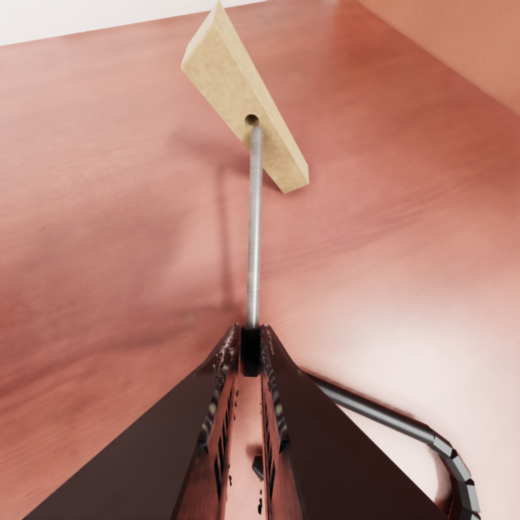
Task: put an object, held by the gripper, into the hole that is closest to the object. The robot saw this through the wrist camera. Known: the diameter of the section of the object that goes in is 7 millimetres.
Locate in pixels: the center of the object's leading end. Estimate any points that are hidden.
(257, 129)

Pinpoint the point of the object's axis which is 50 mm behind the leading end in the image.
(255, 215)

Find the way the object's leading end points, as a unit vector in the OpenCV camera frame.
[0.02, -1.00, 0.06]

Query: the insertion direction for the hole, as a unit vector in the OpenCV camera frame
[0.04, -0.94, 0.33]

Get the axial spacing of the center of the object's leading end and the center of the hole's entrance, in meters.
0.0030 m

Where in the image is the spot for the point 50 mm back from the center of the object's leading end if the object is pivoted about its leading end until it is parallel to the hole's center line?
(252, 202)

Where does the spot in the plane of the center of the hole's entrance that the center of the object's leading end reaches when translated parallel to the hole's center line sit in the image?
(257, 125)

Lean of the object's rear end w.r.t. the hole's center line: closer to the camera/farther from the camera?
farther

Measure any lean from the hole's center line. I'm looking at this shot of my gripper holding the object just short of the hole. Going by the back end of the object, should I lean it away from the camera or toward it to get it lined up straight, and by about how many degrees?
Toward the camera, 16°

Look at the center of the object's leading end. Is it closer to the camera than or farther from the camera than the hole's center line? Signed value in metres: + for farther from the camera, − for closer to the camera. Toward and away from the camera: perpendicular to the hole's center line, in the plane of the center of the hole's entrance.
+0.0013

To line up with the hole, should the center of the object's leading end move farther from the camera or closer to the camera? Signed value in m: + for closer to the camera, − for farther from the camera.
+0.0013

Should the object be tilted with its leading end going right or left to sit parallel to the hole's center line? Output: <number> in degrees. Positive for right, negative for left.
+3

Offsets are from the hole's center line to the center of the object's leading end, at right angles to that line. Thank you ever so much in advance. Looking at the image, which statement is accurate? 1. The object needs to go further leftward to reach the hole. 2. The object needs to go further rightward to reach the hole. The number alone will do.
1

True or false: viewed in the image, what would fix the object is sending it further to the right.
False
